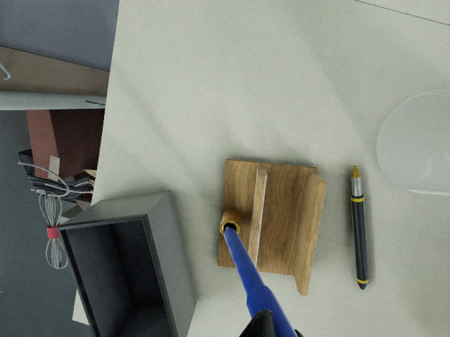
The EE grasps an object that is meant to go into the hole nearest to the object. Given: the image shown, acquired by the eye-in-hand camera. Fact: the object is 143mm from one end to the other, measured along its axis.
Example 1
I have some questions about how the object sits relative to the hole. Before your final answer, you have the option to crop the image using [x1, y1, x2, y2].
[180, 190, 280, 290]
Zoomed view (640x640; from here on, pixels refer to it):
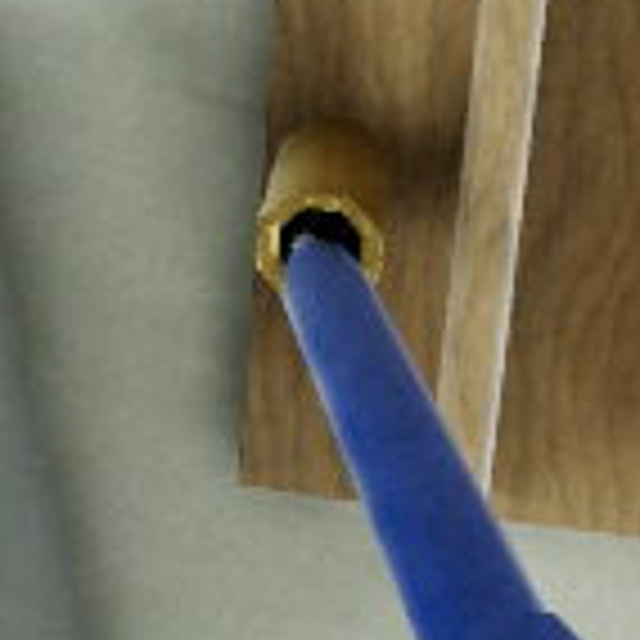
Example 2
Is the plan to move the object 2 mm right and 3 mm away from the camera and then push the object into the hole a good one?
No. Swing the object's rear end 14 deg left and 8 deg away from the camera, pivoting on its leading end. Then make that move, and guide it straight in.
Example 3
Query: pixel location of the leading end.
[303, 241]
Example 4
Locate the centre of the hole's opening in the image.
[319, 250]
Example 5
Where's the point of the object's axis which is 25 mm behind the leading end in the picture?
[338, 316]
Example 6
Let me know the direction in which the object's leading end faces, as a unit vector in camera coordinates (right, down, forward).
[-0.16, -0.14, 0.98]
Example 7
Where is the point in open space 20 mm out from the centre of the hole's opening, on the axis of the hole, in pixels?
[305, 322]
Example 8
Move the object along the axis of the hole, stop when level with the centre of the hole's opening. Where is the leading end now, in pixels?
[306, 228]
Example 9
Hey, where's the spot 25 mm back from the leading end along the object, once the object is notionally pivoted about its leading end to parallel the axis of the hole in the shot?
[283, 334]
